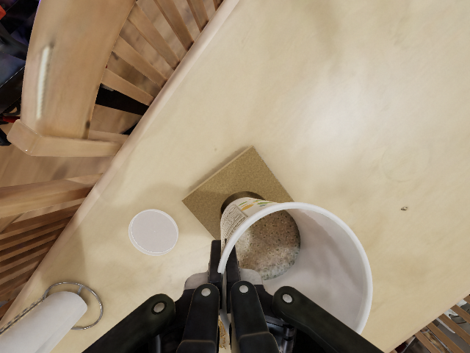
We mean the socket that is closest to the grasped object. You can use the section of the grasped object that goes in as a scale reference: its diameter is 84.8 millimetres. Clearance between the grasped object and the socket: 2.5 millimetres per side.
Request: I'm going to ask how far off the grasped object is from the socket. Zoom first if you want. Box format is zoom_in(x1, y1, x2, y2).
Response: zoom_in(110, 93, 370, 353)
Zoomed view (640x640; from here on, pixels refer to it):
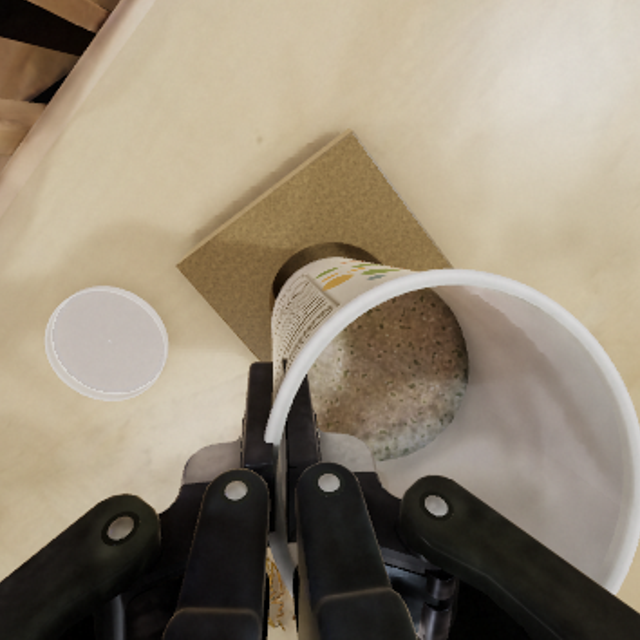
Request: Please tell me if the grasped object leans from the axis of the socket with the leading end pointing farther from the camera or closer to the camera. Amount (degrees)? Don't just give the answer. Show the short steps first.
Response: Leading end at [337, 324]
50 mm back along its center line: [353, 342]
If it were straight, that would be at [345, 371]
The difference has a component of 24.7 px closer to the camera
At about 1.74 px/mm, that's 24.7 / 1.74 = 14.2 mm
Its back end leans asin(14.2 / 50) = 16° that way, so its leading end points farther from the camera
Final answer: 16° farther
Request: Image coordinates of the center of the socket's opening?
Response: [333, 303]
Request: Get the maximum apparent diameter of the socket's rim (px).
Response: 127
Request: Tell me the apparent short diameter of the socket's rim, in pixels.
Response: 118
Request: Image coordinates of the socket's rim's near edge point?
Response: [324, 242]
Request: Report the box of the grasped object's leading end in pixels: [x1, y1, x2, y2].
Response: [271, 257, 402, 392]
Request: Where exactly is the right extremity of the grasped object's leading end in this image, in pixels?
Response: [402, 313]
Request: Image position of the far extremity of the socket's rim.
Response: [341, 360]
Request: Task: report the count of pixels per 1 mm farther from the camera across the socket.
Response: 1.3
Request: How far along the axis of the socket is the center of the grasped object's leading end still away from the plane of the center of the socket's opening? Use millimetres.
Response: Can't tell exactly from this far: about 9 to 39 mm. A closer look would settle it.
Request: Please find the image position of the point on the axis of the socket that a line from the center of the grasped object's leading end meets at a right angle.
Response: [335, 322]
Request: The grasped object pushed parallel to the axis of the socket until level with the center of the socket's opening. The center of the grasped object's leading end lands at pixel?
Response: [334, 305]
